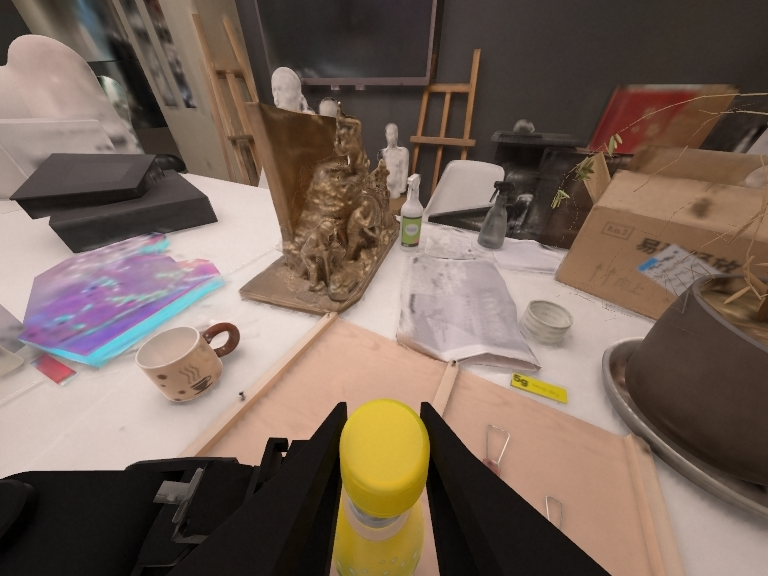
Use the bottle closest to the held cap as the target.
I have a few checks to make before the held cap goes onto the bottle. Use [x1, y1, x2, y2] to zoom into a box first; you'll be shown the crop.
[280, 380, 460, 560]
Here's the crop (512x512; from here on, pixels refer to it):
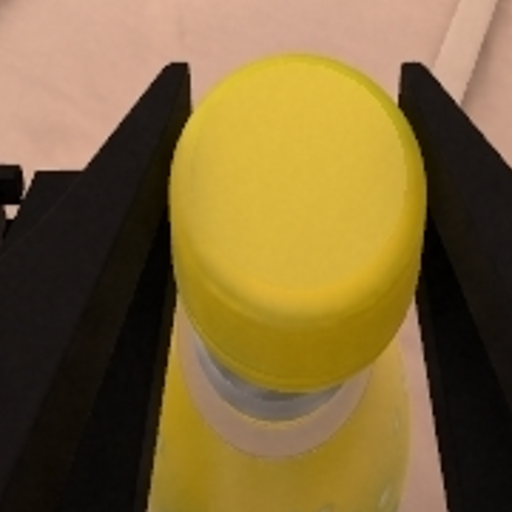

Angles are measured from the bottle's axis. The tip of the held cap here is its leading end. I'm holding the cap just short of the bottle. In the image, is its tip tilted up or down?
Down
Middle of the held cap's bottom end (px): [296, 235]
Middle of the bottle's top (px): [277, 286]
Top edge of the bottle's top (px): [278, 189]
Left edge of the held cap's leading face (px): [175, 235]
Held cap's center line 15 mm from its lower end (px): [297, 175]

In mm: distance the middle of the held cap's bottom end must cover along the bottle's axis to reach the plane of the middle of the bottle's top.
Unclear when looking along the axis: roughly 14 to 28 mm. A look from the side would settle it.
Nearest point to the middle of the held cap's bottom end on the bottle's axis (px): [276, 235]
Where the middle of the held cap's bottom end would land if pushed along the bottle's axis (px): [294, 286]
